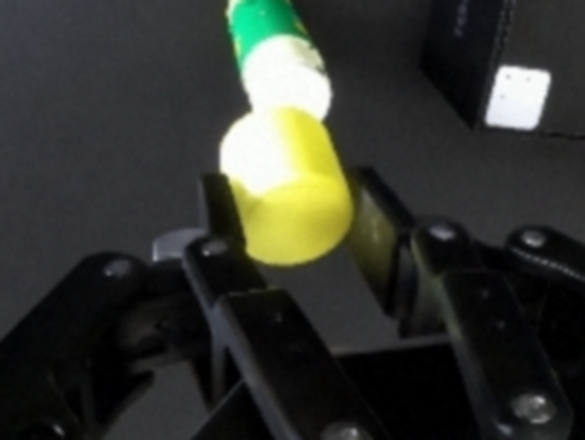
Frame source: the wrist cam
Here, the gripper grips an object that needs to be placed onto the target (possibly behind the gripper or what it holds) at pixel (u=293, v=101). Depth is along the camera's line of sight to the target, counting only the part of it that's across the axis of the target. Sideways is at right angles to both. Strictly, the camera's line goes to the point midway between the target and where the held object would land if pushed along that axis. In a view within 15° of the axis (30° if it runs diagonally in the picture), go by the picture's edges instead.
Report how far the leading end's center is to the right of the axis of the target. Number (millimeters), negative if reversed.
-9.5
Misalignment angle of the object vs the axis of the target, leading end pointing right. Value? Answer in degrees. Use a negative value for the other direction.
0
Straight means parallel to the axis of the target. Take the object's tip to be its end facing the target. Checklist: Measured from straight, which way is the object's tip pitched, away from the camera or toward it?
The tip is pitched 10° toward the camera.
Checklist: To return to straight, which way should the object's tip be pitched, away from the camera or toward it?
The tip should be pitched 10° away from the camera.
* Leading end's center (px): [275, 152]
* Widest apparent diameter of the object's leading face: 111 px
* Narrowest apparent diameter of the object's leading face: 87 px
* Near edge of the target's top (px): [282, 67]
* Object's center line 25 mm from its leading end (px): [291, 213]
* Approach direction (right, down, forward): [0.03, -0.44, 0.90]
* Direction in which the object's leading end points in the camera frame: [-0.03, -0.59, 0.81]
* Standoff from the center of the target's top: 35.5 mm
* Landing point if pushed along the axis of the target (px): [262, 102]
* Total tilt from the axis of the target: 10 degrees
